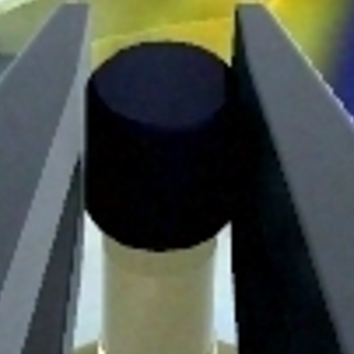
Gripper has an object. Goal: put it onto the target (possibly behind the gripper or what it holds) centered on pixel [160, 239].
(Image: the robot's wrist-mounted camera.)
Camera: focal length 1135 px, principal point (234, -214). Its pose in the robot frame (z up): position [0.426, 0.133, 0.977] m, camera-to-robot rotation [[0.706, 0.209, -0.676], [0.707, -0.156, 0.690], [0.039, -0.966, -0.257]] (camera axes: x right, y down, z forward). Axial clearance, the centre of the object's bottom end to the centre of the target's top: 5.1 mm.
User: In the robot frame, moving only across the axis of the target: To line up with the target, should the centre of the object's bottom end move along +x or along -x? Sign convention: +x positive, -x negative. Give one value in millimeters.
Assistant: -0.6

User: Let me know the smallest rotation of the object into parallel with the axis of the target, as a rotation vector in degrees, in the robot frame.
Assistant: [-4, -5, 0]

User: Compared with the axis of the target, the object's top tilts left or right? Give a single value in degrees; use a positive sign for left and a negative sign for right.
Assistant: -0.2

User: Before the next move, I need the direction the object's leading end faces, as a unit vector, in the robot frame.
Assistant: [-0.08, 0.07, -0.99]

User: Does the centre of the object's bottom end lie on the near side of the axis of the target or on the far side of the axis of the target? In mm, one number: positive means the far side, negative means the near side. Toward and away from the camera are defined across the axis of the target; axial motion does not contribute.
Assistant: -0.7

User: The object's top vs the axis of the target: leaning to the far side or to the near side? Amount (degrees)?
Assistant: 6.1° to the near side
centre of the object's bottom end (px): (161, 199)
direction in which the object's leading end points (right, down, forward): [-0.05, 0.93, 0.36]
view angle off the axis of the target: 53.3°
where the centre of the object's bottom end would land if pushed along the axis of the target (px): (160, 243)
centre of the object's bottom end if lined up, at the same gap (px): (161, 194)
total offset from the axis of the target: 0.7 mm
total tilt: 6.1°
